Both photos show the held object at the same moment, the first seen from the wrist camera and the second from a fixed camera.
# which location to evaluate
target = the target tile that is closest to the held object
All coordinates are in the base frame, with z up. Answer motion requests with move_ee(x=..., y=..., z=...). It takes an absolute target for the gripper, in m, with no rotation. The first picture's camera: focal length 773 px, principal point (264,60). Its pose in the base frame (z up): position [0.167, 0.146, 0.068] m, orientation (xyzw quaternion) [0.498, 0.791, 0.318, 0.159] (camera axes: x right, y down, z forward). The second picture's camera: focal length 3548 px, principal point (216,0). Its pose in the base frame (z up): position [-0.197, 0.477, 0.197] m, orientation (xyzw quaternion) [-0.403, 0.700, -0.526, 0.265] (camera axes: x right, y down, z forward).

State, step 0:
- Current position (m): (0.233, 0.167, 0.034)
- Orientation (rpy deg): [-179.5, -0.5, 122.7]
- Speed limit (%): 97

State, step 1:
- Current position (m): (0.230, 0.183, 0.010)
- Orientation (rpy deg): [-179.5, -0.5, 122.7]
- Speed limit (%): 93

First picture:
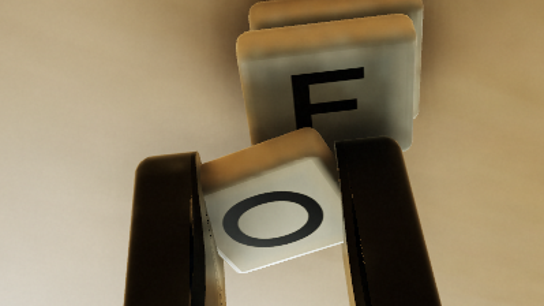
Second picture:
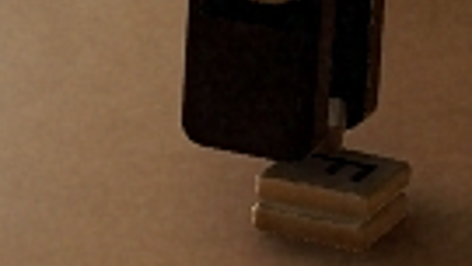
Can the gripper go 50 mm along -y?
move_ee(x=0.230, y=0.133, z=0.010)
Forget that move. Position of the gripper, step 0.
(0.233, 0.167, 0.034)
